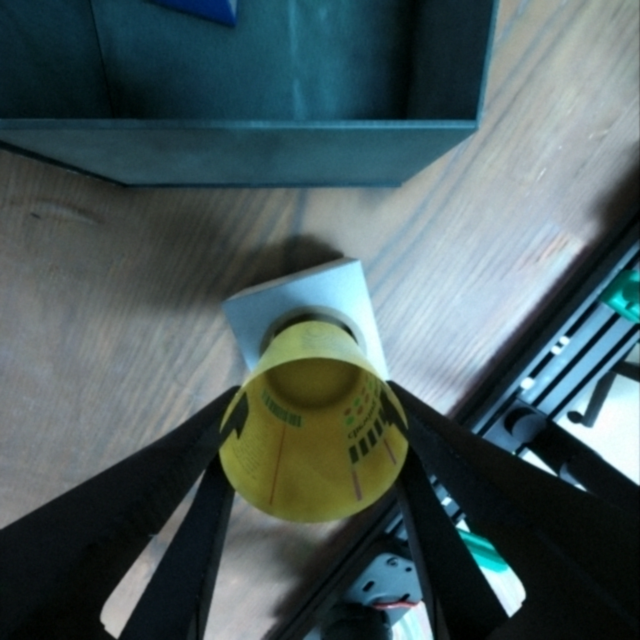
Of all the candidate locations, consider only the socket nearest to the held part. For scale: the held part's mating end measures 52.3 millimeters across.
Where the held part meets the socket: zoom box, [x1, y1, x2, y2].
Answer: [160, 250, 450, 540]
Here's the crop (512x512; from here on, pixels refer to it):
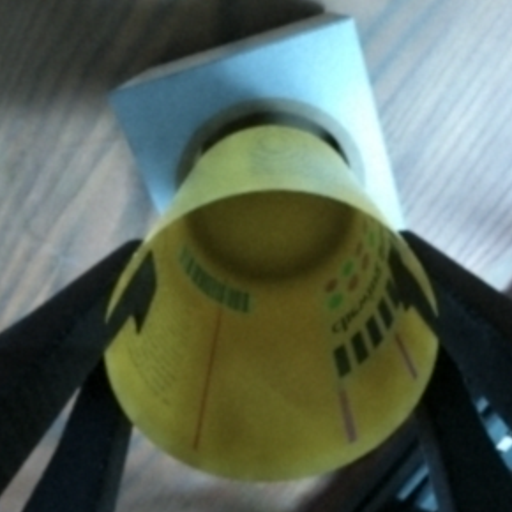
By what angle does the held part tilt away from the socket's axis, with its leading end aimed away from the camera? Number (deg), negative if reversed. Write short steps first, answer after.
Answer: If it were straight, the held part would be seen about 27° from end-on
It's seen about 20° from end-on
Its back end leans 27 - 20 = 7° toward the camera, so its leading end points away from the camera
So: 7
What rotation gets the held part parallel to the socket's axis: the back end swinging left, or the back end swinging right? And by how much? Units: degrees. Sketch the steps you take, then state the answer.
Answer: Leading end at (270, 203)
50 mm back along its center line: (272, 297)
If it were straight, that would be at (271, 323)
The difference has a component of 1.6 px right
At about 5.23 px/mm, that's 1.6 / 5.23 = 0.3 mm
Its back end leans asin(0.3 / 50) = 0° that way
So: 0 degrees
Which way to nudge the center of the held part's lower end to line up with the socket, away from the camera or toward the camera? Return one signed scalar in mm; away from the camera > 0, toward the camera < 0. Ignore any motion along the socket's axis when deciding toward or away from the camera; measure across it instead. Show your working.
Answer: Leading end at (270, 203), socket at (271, 187)
Gap along the axis ≈ 10.6 mm
Pushed straight in, it lands at (270, 189)
Its miss has a component of 1.4 px away from the camera
Scale that way ≈ 2.79 px/mm
Offset = 1.4 / 2.79 = 0.5 mm
So: -0.5
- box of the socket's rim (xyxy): [189, 110, 352, 256]
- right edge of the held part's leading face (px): (348, 202)
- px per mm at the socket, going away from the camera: 2.8
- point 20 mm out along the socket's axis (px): (271, 217)
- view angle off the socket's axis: 25 degrees
